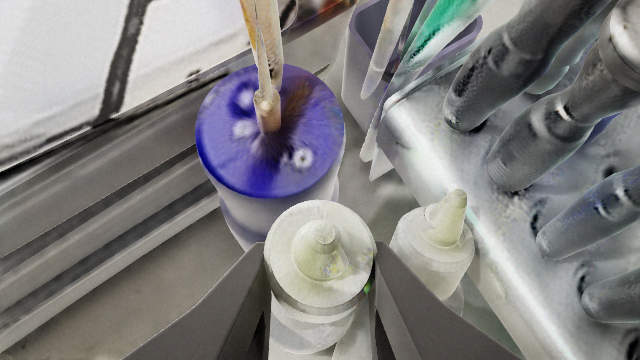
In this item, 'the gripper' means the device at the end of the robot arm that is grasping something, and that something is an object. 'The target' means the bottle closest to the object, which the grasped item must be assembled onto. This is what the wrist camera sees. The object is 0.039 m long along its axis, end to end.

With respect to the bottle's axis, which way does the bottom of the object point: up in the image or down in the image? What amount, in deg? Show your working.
Bottom at (317, 273)
30 mm back along its center line: (319, 243)
If it were straight, that would be at (316, 252)
The difference has a component of 9.3 px up in the image
At about 5.67 px/mm, that's 9.3 / 5.67 = 1.6 mm
Its top leans asin(1.6 / 30) = 3° that way, so its bottom points down in the image
So: 3° down
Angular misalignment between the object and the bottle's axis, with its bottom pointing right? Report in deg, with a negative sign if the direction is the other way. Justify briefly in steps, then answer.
Bottom at (317, 273)
30 mm back along its center line: (319, 243)
If it were straight, that would be at (316, 252)
The difference has a component of 2.3 px right
At about 5.7 px/mm, that's 2.3 / 5.7 = 0.4 mm
Its top leans asin(0.4 / 30) = 1° that way, so its bottom points left
So: -1
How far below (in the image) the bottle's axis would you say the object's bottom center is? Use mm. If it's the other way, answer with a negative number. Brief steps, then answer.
Bottom at (317, 273), bottle at (301, 285)
Gap along the axis ≈ 24.0 mm
Pushed straight on, it lands at (317, 284)
Its miss has a component of 1.9 px up in the image
Scale that way ≈ 3.74 px/mm
Offset = 1.9 / 3.74 = 0.5 mm
So: -0.5
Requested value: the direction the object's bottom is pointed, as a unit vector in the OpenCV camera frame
[-0.01, 0.34, 0.94]
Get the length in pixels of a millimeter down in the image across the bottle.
3.7
